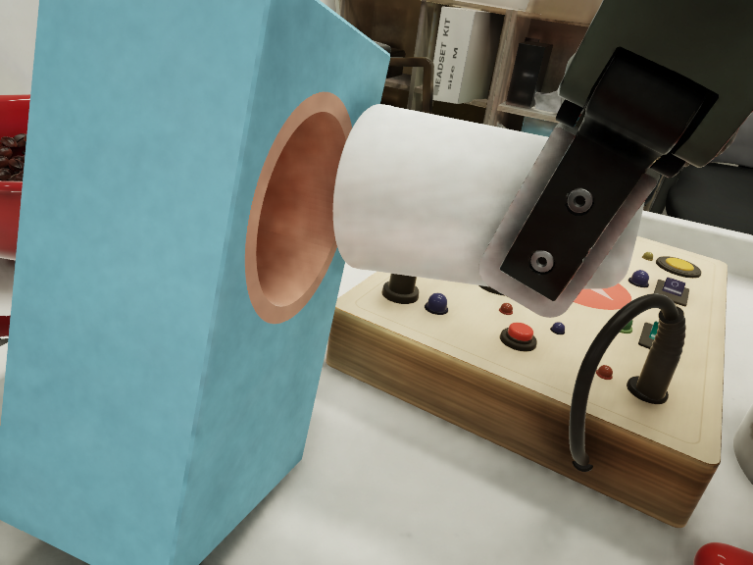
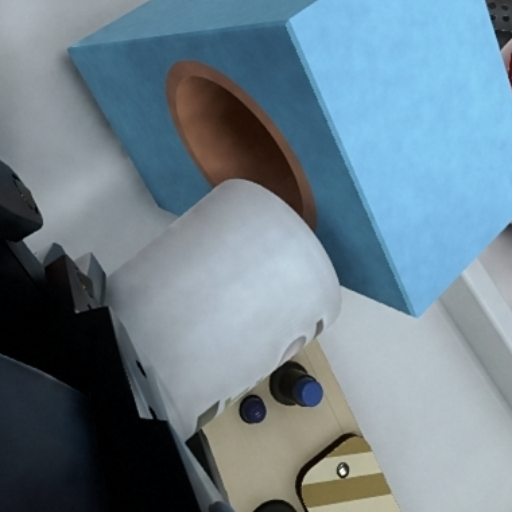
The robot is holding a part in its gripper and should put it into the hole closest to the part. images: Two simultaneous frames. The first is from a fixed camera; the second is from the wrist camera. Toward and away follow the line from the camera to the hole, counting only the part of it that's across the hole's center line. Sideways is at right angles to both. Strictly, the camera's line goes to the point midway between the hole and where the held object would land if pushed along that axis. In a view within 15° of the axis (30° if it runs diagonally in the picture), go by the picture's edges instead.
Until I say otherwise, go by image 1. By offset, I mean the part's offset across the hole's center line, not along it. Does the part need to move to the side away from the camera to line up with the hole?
No

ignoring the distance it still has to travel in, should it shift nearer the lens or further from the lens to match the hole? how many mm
nearer the lens, 24.3 mm

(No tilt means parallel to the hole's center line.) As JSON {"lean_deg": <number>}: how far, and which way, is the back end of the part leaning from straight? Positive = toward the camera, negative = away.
{"lean_deg": 5.6}

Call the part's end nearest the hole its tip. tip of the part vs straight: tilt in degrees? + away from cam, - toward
+5.6°

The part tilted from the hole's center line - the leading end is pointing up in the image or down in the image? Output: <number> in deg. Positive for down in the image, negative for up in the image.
+4.3
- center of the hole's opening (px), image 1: (307, 212)
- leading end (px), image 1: (370, 188)
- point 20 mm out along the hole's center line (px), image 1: (383, 233)
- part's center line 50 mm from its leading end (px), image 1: (551, 218)
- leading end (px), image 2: (273, 253)
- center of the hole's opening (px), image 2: (235, 156)
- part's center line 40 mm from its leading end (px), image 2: (152, 351)
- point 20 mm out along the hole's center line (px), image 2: (175, 201)
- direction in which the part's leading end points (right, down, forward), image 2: [0.74, -0.48, 0.48]
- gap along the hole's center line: 6.2 mm
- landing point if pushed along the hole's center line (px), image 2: (290, 238)
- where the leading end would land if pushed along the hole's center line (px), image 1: (349, 183)
